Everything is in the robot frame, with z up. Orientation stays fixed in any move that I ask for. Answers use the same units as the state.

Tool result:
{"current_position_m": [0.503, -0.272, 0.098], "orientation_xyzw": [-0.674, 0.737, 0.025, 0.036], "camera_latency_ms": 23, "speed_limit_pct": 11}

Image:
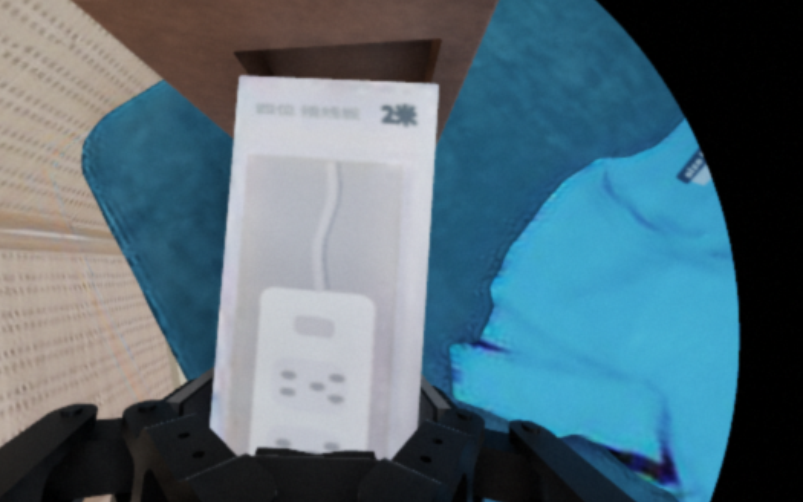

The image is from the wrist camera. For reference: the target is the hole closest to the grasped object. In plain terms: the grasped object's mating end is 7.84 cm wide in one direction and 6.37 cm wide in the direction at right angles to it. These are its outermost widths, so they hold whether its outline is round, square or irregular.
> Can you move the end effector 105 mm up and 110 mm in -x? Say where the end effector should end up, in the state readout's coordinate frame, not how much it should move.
[0.393, -0.272, 0.203]
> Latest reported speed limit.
11%
